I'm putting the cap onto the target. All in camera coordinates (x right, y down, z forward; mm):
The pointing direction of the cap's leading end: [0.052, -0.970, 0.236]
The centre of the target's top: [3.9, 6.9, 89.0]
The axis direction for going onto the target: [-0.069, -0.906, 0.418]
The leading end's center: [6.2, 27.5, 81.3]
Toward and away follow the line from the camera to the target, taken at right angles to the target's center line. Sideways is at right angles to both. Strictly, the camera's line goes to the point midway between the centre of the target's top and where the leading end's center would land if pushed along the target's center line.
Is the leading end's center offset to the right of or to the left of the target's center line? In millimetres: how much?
1 mm right

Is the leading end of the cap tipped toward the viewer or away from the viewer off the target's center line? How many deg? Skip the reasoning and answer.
11° toward

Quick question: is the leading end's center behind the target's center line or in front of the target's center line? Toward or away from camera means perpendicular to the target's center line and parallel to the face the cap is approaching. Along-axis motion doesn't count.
Behind

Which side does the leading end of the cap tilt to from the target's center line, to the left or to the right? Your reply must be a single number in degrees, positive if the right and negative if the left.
8
